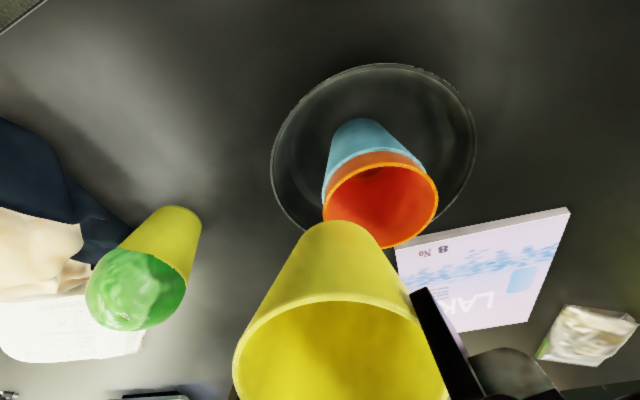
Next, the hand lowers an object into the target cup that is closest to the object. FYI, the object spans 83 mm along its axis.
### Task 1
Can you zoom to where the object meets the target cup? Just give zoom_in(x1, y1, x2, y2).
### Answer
zoom_in(120, 10, 510, 400)
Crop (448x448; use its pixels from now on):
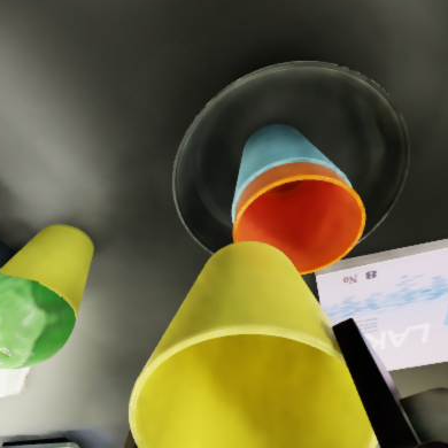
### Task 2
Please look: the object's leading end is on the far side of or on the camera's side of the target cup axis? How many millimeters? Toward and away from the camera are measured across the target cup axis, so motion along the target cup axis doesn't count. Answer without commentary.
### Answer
Far side, 11 mm
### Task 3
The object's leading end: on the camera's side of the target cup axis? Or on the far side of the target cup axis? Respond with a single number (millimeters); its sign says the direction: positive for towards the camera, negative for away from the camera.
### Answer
-11
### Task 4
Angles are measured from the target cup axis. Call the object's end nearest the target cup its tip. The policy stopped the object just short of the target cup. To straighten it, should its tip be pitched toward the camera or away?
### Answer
Its tip should be pitched toward the camera.
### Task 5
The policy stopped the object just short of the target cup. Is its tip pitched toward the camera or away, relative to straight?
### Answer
Its tip is pitched away from the camera.
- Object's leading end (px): (249, 283)
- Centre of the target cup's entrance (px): (298, 232)
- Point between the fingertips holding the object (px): (246, 371)
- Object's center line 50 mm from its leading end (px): (250, 349)
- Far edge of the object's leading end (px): (257, 322)
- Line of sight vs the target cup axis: 43 deg
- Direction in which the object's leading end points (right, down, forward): [0.05, -0.34, 0.94]
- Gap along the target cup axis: 23 mm
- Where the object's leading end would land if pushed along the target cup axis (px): (246, 255)
